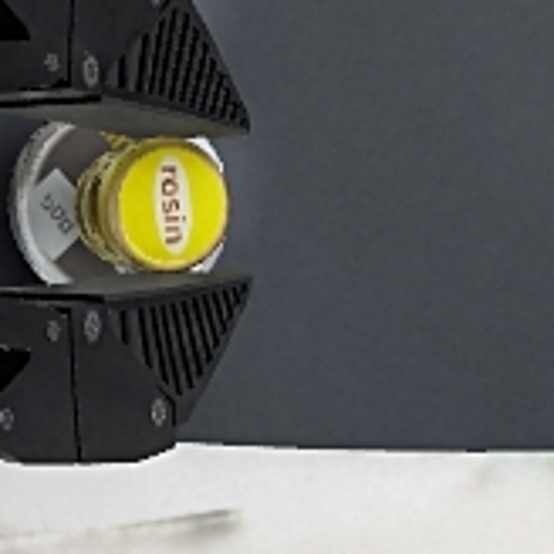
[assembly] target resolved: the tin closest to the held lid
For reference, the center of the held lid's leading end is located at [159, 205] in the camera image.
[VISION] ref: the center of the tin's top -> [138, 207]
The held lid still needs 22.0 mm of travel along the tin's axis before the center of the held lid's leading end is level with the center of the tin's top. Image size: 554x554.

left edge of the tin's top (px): [85, 206]
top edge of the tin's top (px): [139, 152]
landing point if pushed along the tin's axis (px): [138, 204]
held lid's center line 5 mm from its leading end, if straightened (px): [164, 205]

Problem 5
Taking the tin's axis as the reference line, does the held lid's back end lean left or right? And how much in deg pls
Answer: right, 6°

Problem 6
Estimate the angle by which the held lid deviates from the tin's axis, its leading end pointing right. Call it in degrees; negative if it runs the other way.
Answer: -6

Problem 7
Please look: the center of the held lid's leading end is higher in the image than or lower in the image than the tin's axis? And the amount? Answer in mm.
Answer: higher, 0.7 mm
